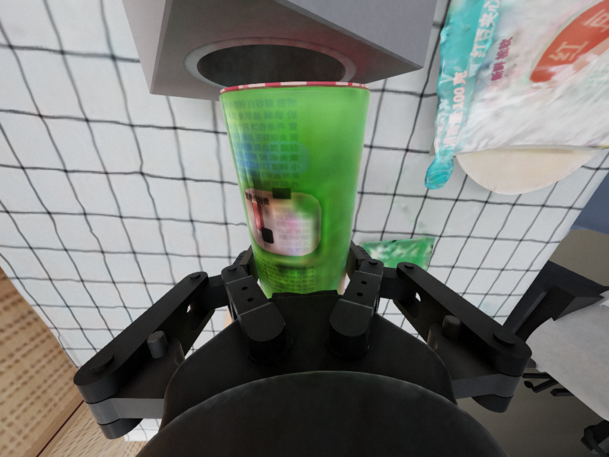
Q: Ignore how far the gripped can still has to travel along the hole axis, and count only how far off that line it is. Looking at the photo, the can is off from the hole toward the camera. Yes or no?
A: Yes

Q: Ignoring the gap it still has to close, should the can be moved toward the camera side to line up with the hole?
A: No

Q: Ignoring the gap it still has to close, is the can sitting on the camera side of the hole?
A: Yes

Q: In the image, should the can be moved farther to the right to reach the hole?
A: No

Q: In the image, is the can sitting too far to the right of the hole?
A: Yes

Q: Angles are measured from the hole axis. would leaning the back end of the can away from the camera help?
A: no
